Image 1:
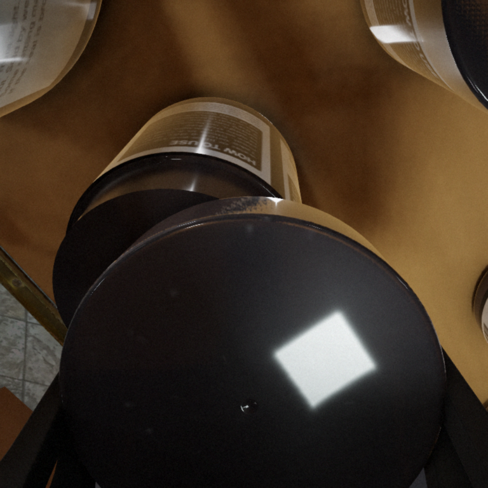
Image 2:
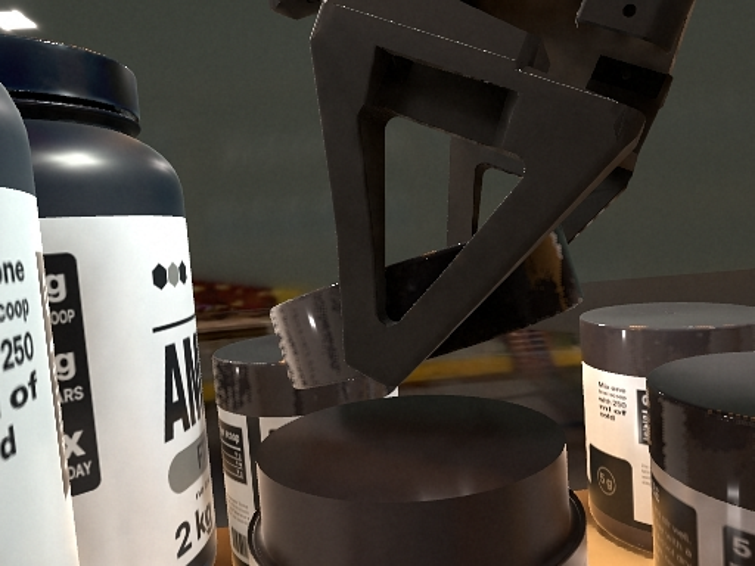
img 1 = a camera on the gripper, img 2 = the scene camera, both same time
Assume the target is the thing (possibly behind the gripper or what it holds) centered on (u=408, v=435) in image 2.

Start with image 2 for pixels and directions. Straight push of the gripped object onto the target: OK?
No. Tilt the gripped object's tail end 13 deg right and 6 deg toward the camera, pivoting on its leading end. Shift the gripped object 9.6 mm left and 23.3 mm toward the camera. Then push it straight on.
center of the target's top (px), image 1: (177, 304)
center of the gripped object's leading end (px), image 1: (251, 354)
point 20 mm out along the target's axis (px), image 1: (166, 346)
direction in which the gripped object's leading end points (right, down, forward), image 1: [0.03, -0.26, 0.96]
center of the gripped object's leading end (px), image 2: (435, 341)
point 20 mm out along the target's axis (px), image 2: (403, 364)
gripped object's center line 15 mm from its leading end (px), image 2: (420, 294)
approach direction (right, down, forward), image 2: [0.07, 0.99, 0.08]
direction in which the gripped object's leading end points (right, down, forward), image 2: [0.29, 0.96, -0.04]
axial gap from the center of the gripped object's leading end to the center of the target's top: 21.8 mm
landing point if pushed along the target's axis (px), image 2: (439, 409)
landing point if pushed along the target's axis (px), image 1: (253, 307)
